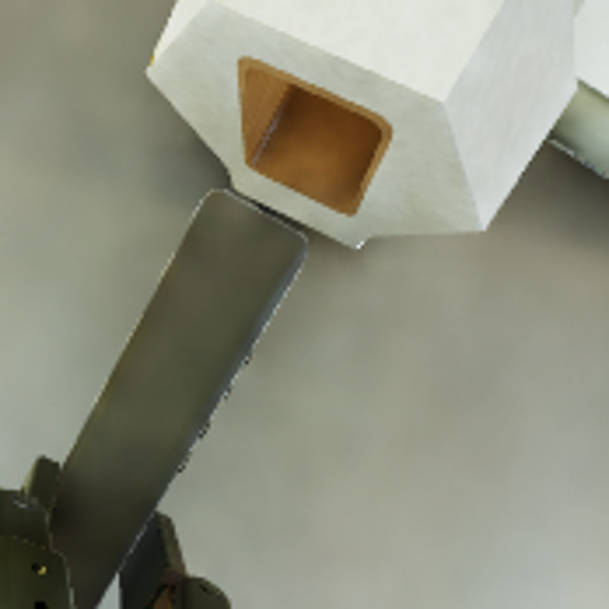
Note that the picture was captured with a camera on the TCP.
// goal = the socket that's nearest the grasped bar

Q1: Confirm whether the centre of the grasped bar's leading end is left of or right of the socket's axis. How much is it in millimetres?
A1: Left, 1.1 mm
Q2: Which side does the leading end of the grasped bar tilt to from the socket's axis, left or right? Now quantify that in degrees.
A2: Right, 1°
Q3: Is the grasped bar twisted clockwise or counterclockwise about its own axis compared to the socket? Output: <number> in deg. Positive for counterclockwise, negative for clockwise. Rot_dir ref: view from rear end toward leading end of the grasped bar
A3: -8
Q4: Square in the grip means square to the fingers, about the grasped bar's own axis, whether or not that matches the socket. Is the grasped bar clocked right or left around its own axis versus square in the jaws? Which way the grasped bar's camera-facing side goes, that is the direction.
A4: Left
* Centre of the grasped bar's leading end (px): [255, 230]
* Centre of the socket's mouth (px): [305, 150]
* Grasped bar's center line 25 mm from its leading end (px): [203, 323]
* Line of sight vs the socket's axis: 70°
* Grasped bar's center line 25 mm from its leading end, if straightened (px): [204, 324]
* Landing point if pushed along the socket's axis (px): [300, 148]
